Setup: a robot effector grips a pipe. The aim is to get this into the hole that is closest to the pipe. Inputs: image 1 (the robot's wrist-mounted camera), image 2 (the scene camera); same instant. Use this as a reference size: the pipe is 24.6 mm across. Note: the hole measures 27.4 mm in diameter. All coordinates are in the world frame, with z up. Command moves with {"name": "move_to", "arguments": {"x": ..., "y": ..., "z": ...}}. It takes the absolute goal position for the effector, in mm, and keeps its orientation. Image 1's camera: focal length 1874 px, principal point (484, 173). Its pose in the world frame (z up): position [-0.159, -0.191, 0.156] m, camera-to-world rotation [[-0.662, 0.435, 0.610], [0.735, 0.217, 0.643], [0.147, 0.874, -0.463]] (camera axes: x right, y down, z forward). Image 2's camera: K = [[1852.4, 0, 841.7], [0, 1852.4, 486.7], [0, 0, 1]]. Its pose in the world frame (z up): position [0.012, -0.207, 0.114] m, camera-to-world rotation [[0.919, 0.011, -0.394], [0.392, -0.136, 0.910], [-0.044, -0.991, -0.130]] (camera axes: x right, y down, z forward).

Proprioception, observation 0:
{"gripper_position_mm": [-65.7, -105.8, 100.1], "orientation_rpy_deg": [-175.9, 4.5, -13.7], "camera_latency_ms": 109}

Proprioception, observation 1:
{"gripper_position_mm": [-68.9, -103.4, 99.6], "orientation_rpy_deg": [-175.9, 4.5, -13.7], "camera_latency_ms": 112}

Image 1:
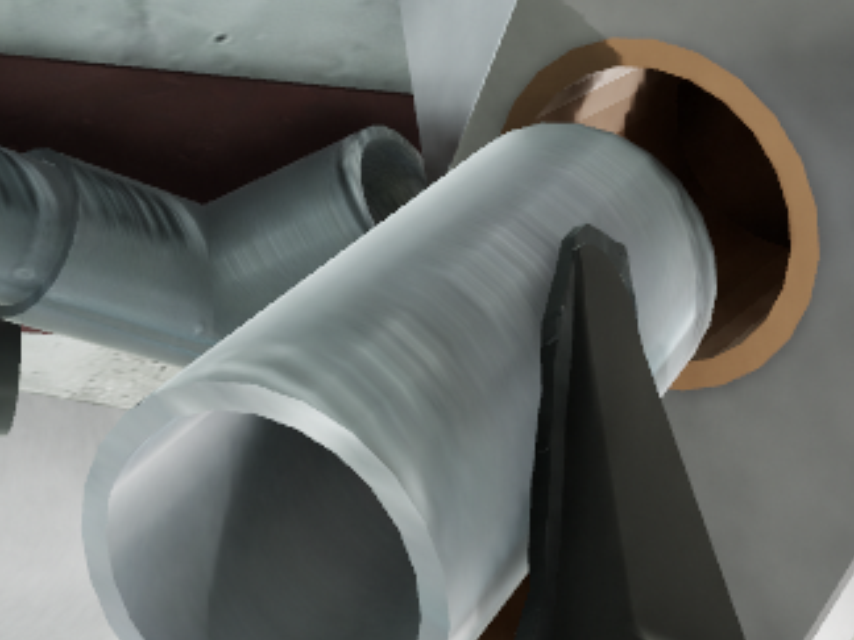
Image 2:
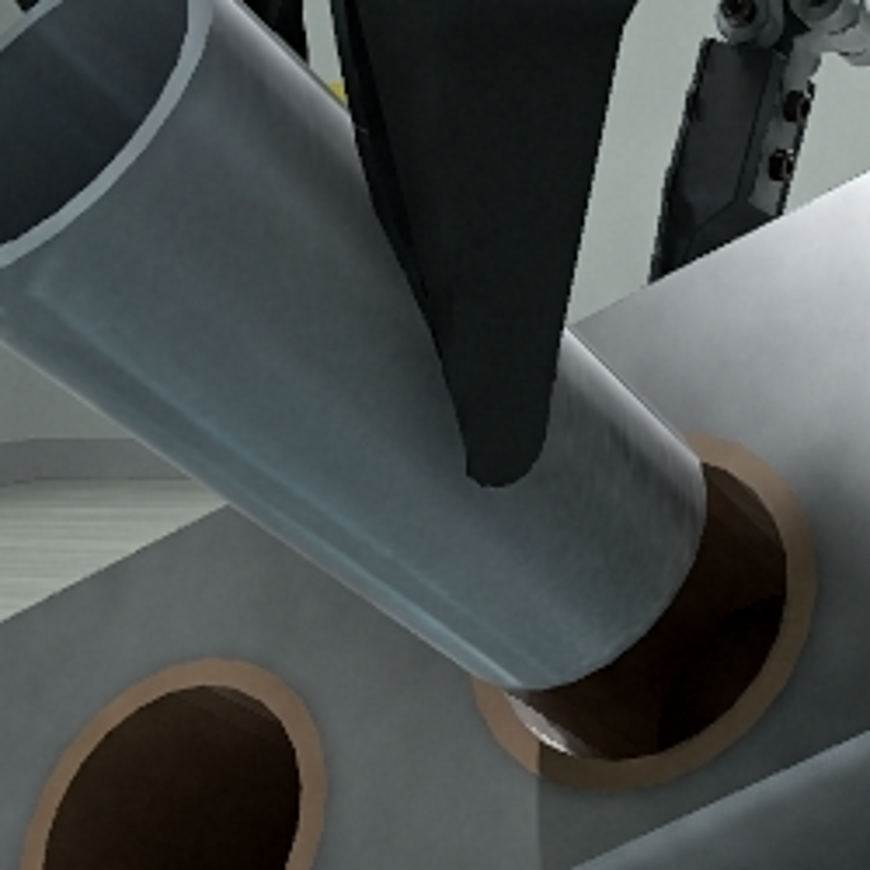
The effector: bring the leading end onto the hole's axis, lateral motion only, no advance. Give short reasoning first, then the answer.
Now at [-68.9, -103.4, 99.6]
Move by [-0.4, 0.0, 0.0]
x: -68.9 - 0.4 = -69.3
y: -103.4 + 0.0 = -103.4
z: 99.6 + 0.0 = 99.6
Final answer: {"name": "move_to", "arguments": {"x": -69.3, "y": -103.4, "z": 99.6}}
